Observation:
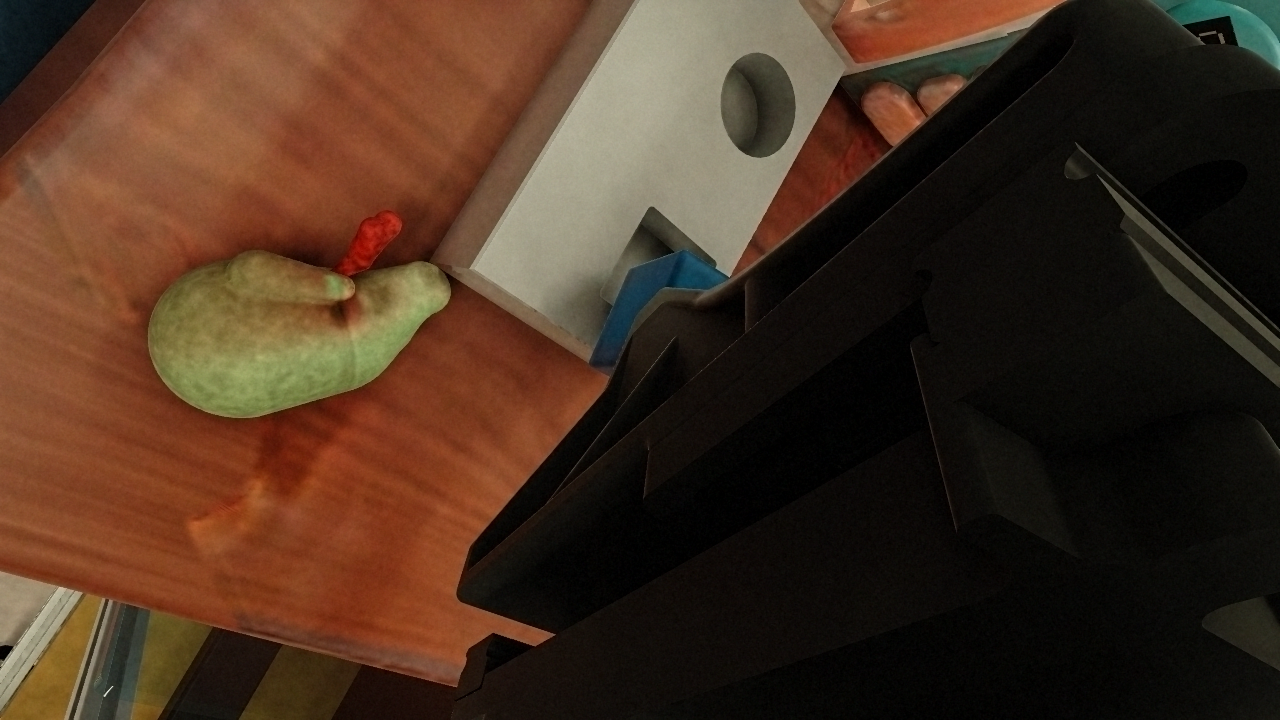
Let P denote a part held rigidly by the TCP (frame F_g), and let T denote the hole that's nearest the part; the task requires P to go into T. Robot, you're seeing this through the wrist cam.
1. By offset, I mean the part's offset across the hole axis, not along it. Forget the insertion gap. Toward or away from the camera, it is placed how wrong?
Too much toward the camera
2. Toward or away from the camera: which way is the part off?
Toward the camera
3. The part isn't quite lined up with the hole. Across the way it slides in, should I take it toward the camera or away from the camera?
away
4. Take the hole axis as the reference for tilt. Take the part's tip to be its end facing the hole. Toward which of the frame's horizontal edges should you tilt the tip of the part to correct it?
Toward the top edge
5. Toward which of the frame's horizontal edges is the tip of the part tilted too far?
Toward the bottom edge
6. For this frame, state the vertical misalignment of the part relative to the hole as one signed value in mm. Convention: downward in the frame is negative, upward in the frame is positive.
-18.4 mm
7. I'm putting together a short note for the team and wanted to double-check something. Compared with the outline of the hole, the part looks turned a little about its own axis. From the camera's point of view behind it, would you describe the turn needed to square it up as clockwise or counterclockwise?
Clockwise
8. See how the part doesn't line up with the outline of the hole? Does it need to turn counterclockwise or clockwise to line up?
clockwise
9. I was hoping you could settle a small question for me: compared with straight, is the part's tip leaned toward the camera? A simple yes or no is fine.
No
